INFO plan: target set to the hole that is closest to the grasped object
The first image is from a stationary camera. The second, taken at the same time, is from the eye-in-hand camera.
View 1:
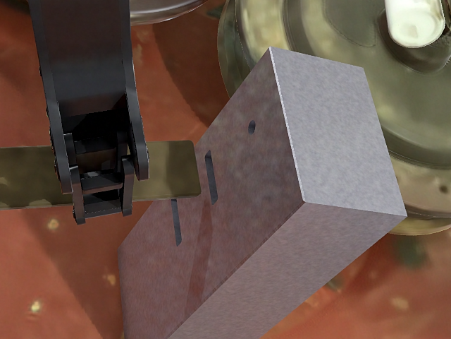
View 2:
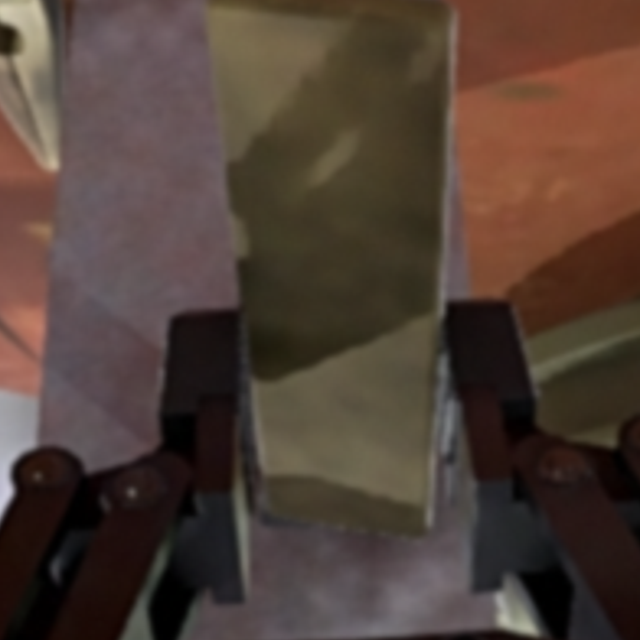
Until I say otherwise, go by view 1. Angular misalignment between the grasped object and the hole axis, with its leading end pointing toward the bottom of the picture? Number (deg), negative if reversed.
-11
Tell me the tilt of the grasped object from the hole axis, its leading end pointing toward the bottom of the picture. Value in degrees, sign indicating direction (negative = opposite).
-11
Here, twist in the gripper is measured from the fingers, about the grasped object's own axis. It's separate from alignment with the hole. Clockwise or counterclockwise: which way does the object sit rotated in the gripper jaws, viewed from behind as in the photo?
Clockwise
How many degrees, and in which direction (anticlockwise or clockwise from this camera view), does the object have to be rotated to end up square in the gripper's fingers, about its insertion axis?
15°, anticlockwise
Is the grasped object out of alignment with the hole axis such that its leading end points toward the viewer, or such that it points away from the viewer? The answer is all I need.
toward
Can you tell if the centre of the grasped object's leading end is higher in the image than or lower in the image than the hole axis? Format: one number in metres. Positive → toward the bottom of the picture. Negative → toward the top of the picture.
-0.003
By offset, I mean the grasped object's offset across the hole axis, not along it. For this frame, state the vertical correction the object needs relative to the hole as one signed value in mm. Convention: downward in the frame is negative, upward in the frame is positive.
-3 mm
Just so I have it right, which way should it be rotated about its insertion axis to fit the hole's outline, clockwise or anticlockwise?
Anticlockwise
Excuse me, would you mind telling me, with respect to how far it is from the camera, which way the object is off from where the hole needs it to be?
Too near the camera
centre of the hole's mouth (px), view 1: x=211, y=177
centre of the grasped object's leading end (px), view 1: x=196, y=168
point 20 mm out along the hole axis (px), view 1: x=165, y=170
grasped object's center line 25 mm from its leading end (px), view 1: x=134, y=171
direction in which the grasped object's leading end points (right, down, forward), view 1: [0.93, -0.05, 0.37]
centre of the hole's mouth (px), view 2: x=341, y=509
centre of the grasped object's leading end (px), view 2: x=348, y=517
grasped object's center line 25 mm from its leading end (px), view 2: x=345, y=423
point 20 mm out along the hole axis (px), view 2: x=355, y=460
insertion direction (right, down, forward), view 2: [-0.07, 0.62, 0.78]
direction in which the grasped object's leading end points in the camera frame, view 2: [0.04, 0.75, 0.66]
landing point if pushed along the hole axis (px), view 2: x=342, y=536
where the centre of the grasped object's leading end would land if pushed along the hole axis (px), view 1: x=215, y=171
